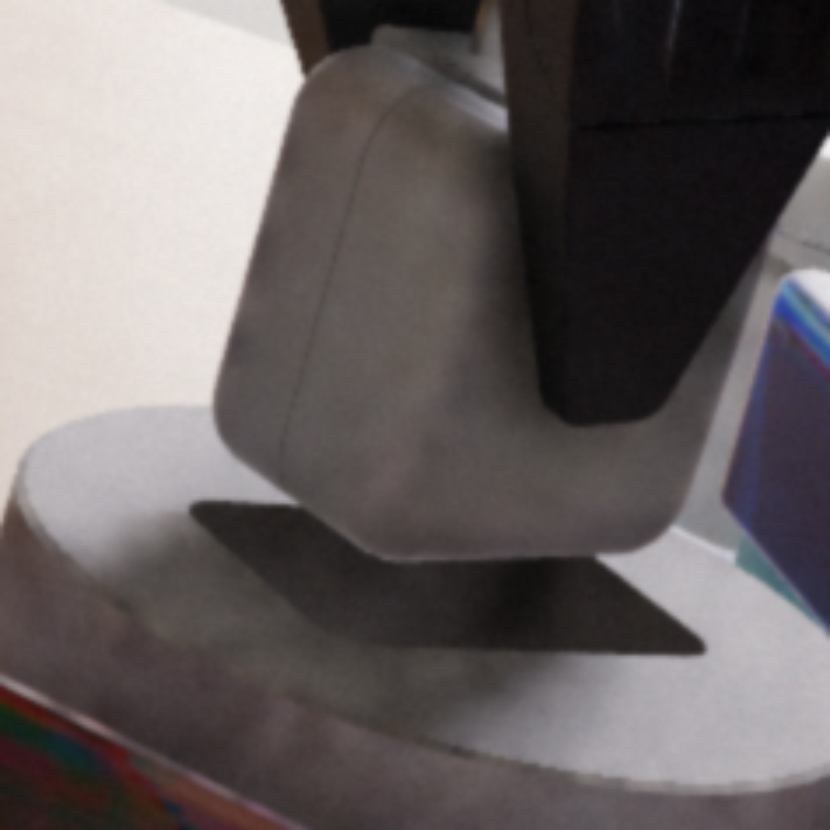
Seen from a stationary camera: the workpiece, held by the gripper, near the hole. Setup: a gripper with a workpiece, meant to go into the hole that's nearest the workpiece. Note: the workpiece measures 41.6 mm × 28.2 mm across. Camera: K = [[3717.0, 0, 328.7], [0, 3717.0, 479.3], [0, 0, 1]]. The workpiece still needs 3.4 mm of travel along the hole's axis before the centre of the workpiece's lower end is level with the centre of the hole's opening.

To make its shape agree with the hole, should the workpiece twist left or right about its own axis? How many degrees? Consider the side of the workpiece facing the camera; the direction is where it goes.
7° left

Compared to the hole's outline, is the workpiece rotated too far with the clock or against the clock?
against

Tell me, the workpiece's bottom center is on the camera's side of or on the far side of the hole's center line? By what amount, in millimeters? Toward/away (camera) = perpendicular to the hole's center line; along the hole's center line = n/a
7.5 mm to the far side

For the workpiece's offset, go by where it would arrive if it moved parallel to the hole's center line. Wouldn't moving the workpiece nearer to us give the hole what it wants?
Yes

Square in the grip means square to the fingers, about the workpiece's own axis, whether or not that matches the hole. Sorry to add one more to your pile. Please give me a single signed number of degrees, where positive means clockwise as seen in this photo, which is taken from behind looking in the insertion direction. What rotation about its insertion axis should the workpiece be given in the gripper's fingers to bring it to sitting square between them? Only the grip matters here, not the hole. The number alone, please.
8

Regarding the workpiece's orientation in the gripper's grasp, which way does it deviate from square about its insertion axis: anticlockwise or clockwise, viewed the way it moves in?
Anticlockwise

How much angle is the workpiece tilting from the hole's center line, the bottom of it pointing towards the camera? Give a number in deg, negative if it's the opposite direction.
-1

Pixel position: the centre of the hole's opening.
[449, 578]

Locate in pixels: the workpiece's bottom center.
[433, 510]

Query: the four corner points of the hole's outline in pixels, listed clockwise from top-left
[169, 497], [547, 519], [727, 658], [336, 644]

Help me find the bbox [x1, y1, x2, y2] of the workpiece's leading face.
[207, 453, 655, 574]

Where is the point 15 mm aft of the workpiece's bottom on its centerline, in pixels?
[477, 363]

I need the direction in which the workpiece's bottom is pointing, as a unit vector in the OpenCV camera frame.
[-0.27, 0.91, 0.32]

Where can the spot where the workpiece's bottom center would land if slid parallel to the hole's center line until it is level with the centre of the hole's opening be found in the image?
[423, 543]

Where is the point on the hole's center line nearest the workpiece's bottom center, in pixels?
[459, 544]

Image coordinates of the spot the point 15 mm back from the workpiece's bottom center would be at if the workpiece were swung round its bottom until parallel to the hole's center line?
[478, 363]
